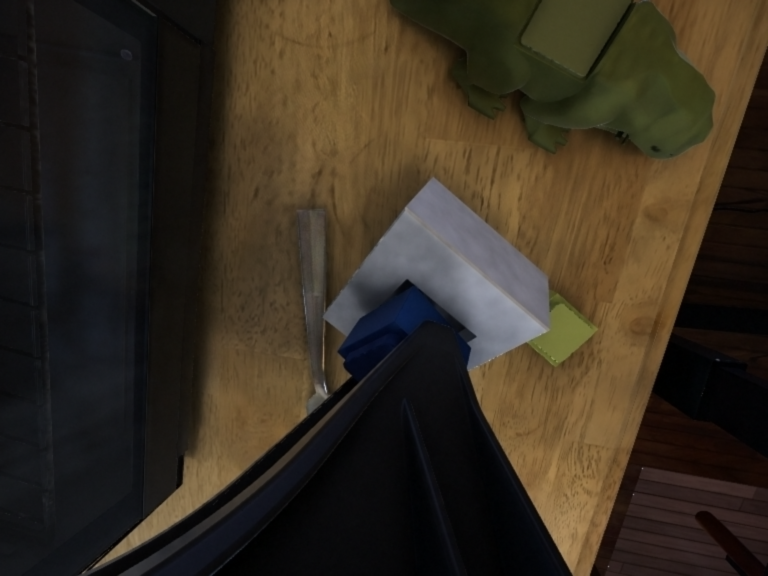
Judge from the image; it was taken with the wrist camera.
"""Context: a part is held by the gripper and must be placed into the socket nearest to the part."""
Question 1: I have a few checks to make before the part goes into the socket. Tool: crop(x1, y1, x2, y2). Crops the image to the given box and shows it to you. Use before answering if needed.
crop(340, 200, 530, 390)
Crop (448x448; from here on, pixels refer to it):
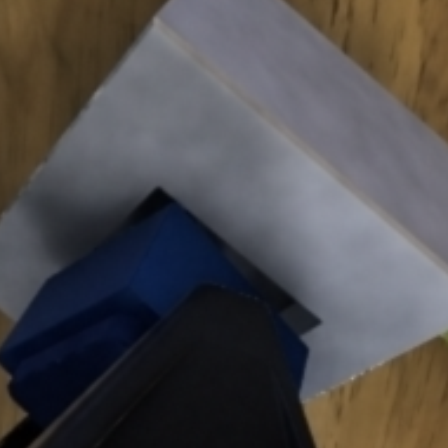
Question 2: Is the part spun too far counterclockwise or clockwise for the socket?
Clockwise
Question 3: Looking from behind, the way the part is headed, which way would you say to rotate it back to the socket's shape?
Counterclockwise.
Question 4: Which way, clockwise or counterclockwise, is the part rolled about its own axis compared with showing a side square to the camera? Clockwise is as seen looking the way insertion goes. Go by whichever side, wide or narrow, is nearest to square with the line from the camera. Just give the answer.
clockwise
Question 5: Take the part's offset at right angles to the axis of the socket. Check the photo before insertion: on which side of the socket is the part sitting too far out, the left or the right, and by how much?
The left, 0.6 mm
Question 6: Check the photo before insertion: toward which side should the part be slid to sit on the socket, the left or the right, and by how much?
The right, 0.6 mm
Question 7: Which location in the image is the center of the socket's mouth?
(178, 303)
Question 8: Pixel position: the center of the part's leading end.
(170, 311)
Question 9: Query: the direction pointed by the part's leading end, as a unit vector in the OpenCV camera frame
[0.37, -0.56, 0.74]
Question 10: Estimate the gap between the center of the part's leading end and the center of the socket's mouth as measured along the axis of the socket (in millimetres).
2.3 mm
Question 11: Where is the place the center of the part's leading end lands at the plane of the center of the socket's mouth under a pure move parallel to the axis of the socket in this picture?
(174, 302)
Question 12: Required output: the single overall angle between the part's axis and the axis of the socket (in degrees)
1°
